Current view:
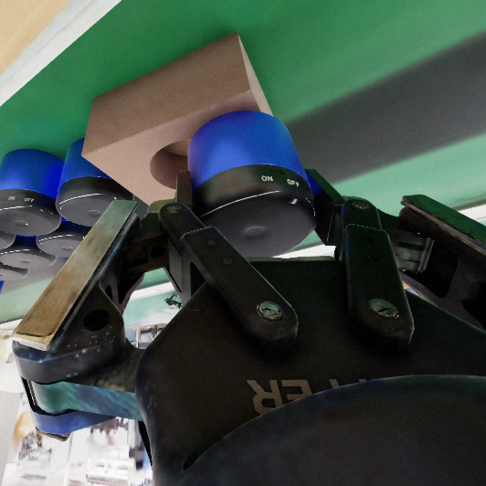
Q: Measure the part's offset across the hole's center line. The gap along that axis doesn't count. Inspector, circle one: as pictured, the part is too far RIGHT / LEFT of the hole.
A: Right

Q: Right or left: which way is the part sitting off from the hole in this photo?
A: right

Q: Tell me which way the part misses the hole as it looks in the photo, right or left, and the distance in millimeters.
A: Right, 26.9 millimeters

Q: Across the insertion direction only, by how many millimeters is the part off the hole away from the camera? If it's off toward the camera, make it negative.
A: -20.1 mm

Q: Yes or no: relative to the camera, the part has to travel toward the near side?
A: No

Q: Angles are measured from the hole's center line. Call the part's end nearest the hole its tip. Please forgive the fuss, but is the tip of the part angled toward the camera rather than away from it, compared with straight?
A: No
